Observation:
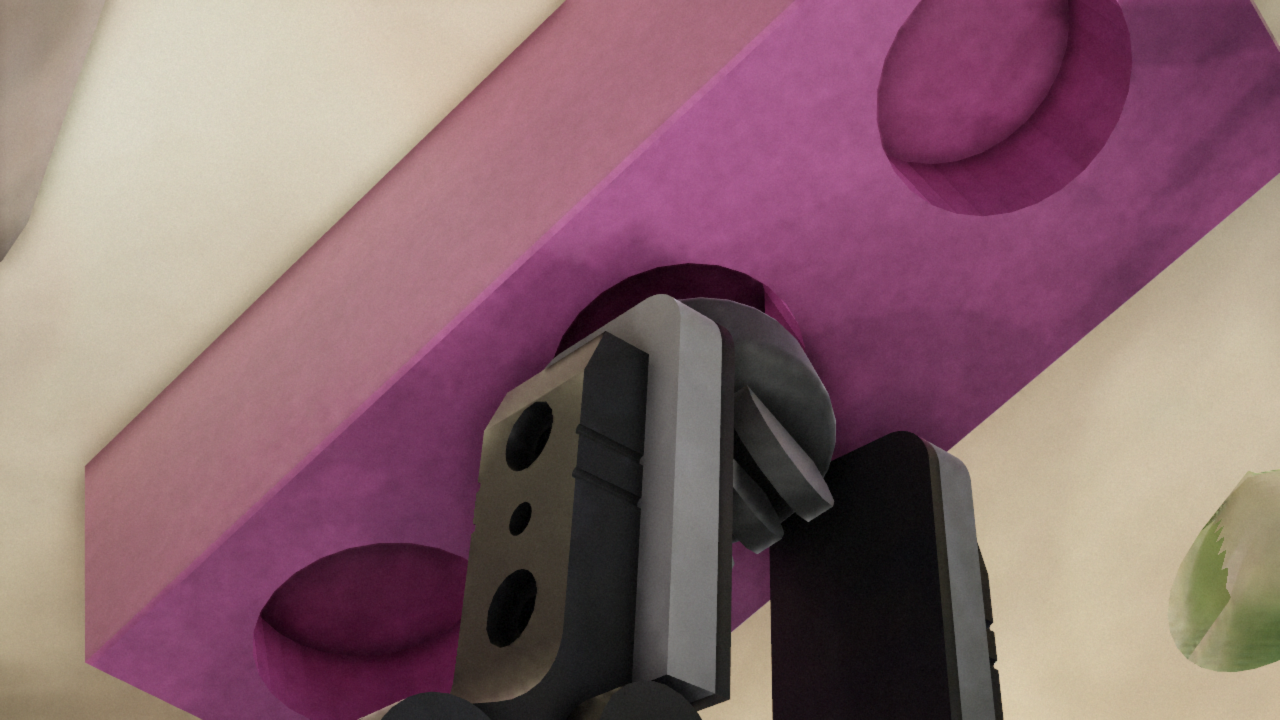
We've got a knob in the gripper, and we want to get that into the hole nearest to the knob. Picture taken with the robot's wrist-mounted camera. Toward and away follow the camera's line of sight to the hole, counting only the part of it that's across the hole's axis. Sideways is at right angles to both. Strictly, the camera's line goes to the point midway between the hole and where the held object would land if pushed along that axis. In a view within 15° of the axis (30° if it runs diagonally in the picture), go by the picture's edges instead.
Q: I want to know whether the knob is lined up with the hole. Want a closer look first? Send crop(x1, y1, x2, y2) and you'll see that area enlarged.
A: crop(340, 140, 880, 680)
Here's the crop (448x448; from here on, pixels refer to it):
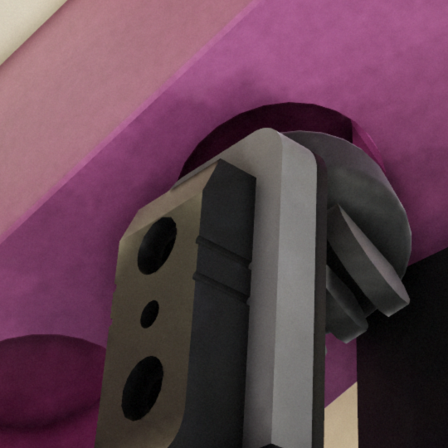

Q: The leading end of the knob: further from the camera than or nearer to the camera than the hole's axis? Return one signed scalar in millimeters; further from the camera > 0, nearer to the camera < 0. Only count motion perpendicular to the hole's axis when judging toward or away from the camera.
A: 2.1

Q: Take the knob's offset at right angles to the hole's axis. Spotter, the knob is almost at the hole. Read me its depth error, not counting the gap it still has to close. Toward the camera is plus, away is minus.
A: -2.1 mm

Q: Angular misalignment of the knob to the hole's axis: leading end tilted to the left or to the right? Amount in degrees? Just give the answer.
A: right, 3°

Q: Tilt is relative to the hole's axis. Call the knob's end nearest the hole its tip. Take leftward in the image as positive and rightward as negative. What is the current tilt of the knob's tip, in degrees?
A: -3°
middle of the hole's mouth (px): [282, 198]
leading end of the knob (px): [291, 215]
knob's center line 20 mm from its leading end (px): [338, 320]
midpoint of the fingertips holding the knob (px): [342, 274]
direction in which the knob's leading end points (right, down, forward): [-0.25, -0.58, 0.78]
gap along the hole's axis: 1.3 mm
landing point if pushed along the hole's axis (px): [288, 210]
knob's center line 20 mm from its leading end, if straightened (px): [346, 314]
